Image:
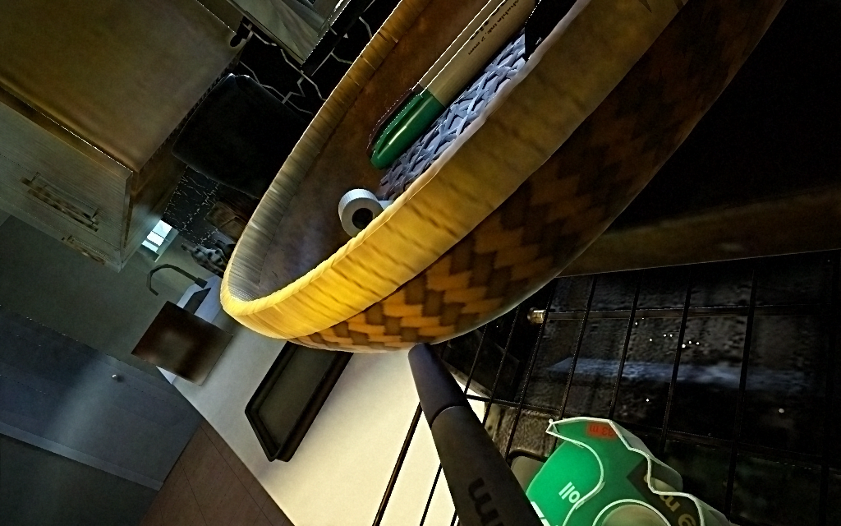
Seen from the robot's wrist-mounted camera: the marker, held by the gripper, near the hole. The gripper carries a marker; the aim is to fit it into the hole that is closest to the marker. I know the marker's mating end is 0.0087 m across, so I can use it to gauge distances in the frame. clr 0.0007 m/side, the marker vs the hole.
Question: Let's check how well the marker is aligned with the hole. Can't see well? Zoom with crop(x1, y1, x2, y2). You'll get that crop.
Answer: crop(190, 190, 490, 490)
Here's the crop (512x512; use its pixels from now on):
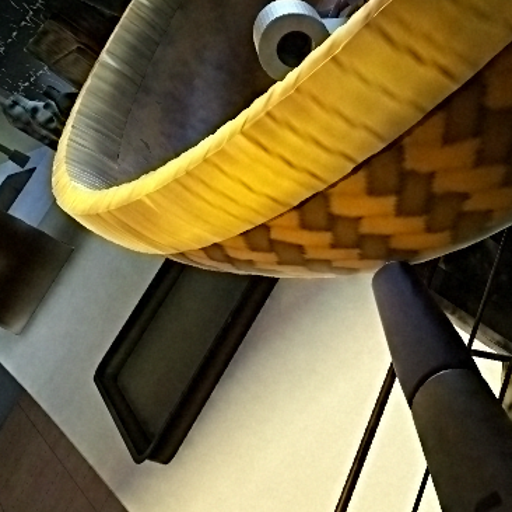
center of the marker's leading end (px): (394, 280)
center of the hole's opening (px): (295, 49)
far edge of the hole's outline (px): (303, 66)
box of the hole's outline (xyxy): [276, 30, 314, 68]
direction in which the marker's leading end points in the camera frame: [-0.26, -0.39, 0.88]
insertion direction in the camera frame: [-0.23, -0.36, 0.90]
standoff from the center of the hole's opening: 106 mm
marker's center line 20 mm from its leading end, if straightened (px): (431, 367)
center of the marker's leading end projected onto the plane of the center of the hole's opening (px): (300, 63)

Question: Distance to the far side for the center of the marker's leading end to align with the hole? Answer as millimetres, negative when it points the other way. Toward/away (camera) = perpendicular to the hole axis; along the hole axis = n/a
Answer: -4

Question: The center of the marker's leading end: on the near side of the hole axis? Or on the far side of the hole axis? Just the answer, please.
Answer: far side

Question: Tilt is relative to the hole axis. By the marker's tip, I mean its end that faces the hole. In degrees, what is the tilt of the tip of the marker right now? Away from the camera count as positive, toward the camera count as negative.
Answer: -2°

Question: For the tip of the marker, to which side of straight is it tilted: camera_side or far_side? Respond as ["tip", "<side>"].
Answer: ["tip", "camera_side"]
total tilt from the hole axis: 2 degrees
